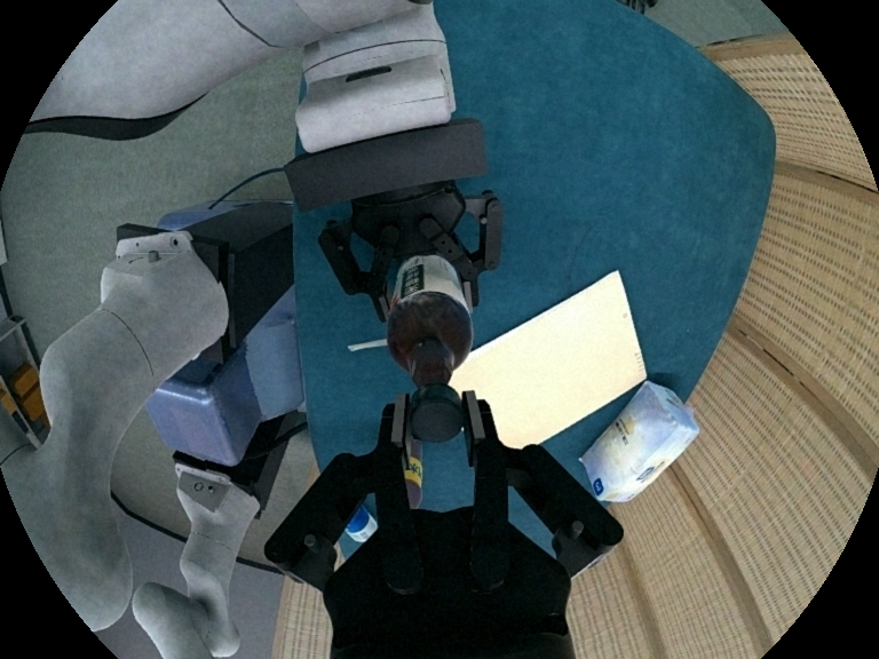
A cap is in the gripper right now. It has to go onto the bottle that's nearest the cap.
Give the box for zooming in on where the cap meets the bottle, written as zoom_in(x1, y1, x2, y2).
zoom_in(360, 320, 480, 440)
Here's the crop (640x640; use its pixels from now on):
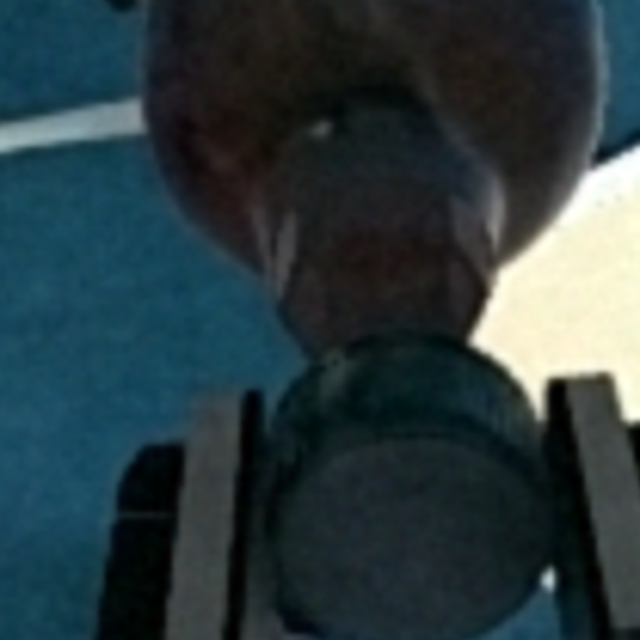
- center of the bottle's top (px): (382, 305)
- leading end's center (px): (404, 448)
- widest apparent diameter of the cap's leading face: 275 px
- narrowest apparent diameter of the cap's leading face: 228 px
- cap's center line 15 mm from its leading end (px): (410, 525)
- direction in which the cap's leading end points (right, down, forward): [-0.05, -0.32, 0.95]
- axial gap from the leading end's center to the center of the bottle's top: 15.3 mm
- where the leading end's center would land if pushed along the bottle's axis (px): (399, 360)

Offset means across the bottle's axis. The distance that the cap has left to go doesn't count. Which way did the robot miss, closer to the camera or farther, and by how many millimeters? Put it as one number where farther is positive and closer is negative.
+8.2 mm

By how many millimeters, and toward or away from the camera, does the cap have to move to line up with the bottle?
8.2 mm toward the camera.

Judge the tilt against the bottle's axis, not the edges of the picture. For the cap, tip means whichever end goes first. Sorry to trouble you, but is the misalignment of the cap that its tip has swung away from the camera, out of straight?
Yes
